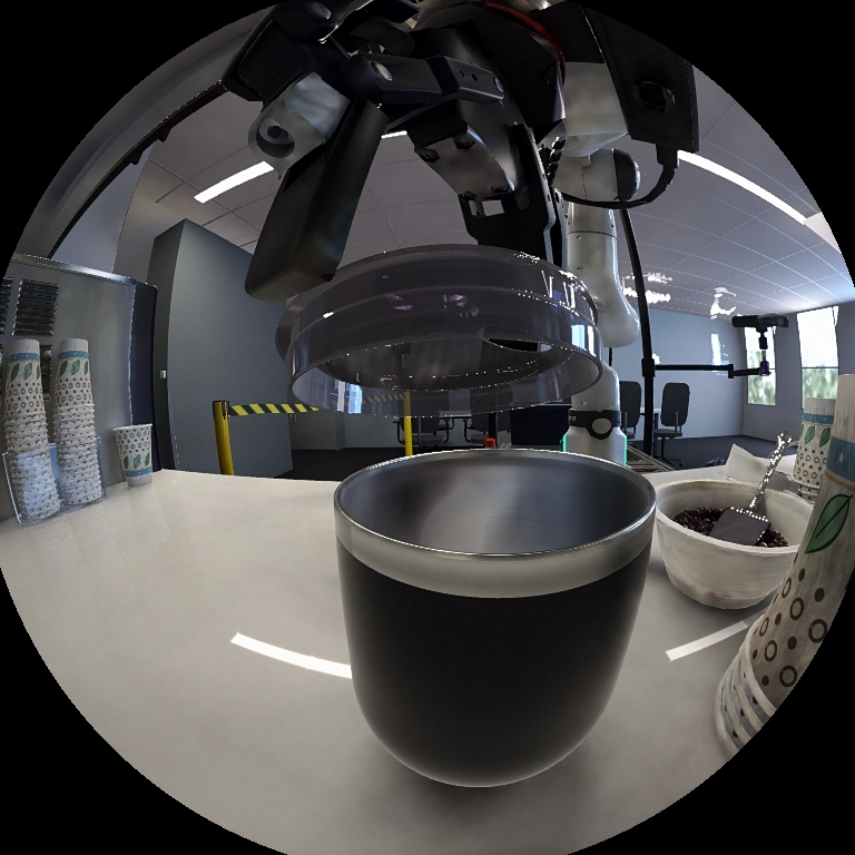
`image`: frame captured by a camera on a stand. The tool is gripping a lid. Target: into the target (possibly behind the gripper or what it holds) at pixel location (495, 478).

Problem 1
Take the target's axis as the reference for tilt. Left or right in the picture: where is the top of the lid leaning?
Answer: Left

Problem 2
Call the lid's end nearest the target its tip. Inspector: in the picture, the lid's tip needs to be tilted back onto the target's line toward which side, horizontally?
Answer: Left

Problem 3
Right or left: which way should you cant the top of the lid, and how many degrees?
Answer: Right, 2 degrees

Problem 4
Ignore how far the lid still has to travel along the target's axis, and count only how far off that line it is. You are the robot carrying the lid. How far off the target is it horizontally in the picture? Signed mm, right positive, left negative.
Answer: -11.7 mm

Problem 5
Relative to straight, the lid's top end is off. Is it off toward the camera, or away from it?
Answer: away
